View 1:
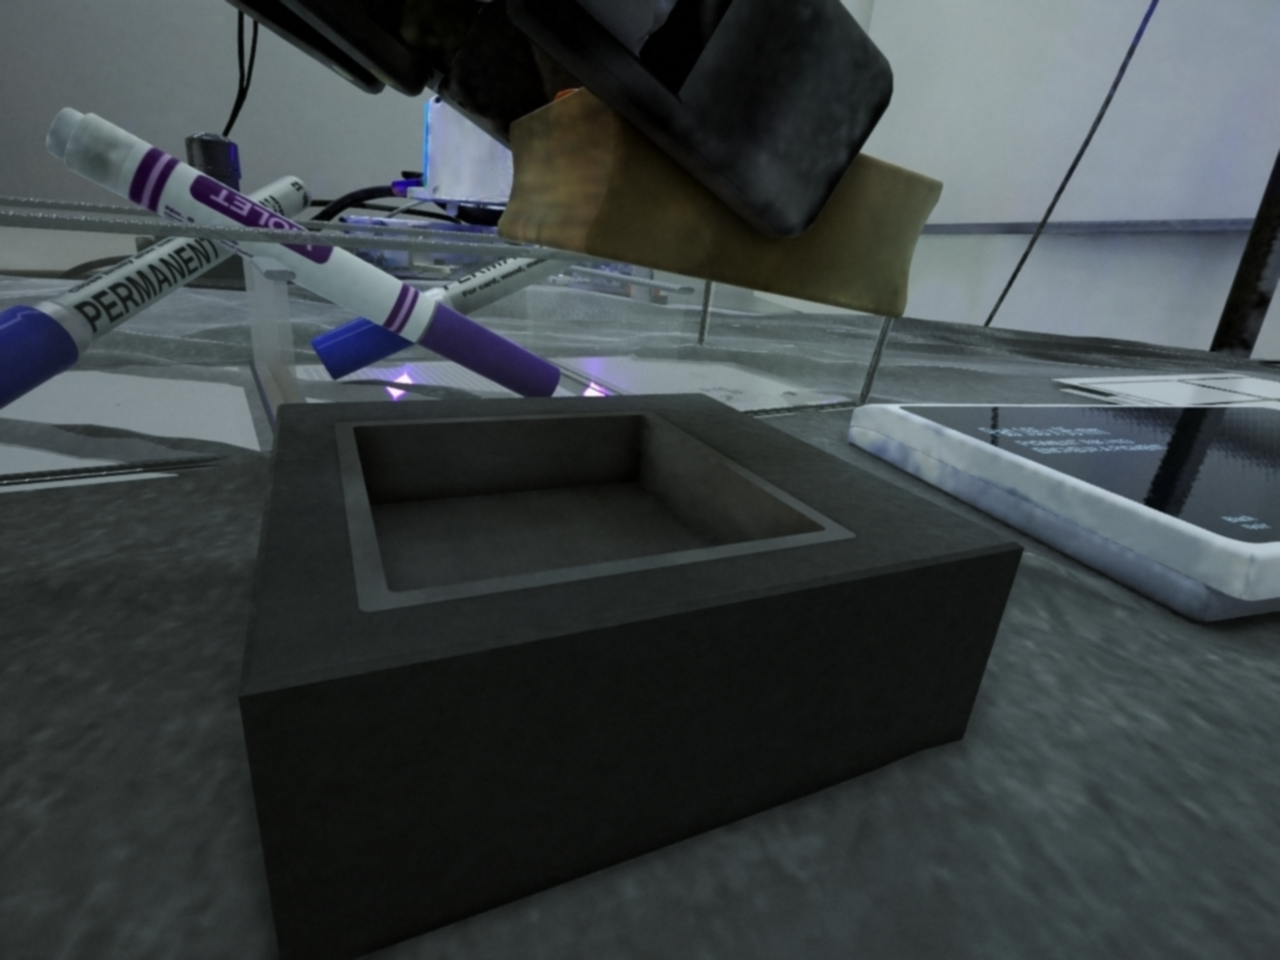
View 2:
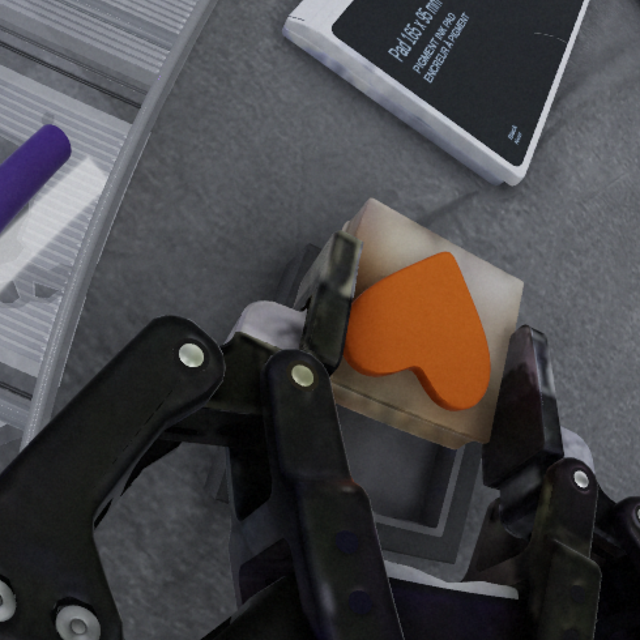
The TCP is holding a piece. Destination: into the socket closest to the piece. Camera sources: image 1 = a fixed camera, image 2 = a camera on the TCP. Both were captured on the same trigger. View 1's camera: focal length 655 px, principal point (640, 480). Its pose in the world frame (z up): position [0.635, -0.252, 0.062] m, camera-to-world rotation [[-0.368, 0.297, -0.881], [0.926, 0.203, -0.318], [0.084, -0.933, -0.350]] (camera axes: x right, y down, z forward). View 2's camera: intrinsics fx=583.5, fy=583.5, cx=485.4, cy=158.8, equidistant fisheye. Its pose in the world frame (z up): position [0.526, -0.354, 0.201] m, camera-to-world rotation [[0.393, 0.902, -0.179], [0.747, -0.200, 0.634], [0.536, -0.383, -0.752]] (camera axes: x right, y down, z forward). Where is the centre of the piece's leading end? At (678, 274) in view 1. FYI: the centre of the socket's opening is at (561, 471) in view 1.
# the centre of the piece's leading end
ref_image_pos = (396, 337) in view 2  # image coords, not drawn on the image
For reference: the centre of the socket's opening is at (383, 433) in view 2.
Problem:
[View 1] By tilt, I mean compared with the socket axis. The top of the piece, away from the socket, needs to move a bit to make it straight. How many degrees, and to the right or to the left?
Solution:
6° to the left
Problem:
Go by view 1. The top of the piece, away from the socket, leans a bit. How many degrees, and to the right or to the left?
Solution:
6° to the right
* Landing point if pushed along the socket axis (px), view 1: (662, 432)
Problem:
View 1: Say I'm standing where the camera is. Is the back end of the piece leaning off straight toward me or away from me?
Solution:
Away
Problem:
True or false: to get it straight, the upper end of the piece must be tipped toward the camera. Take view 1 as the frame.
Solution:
True
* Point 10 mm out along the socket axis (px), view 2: (396, 434)
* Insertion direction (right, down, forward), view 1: [-0.08, 0.93, 0.35]
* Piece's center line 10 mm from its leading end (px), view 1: (691, 207)
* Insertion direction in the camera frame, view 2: [-0.54, 0.38, 0.75]
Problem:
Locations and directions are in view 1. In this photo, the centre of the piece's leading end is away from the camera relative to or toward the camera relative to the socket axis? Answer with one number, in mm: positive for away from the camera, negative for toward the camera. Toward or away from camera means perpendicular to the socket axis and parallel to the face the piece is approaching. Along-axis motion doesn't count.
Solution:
23.2
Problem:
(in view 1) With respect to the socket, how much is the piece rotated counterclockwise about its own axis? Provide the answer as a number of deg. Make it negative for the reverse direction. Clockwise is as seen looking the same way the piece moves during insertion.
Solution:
-3
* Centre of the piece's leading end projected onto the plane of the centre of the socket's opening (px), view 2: (362, 347)
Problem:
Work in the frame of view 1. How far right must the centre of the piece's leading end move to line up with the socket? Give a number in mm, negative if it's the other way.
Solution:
-14.9
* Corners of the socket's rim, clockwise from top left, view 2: (331, 328), (473, 385), (436, 528), (279, 484)
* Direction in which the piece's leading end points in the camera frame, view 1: [-0.19, 0.93, 0.30]
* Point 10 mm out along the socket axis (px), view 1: (564, 401)
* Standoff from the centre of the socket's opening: 26.1 mm
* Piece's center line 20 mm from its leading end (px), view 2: (433, 318)
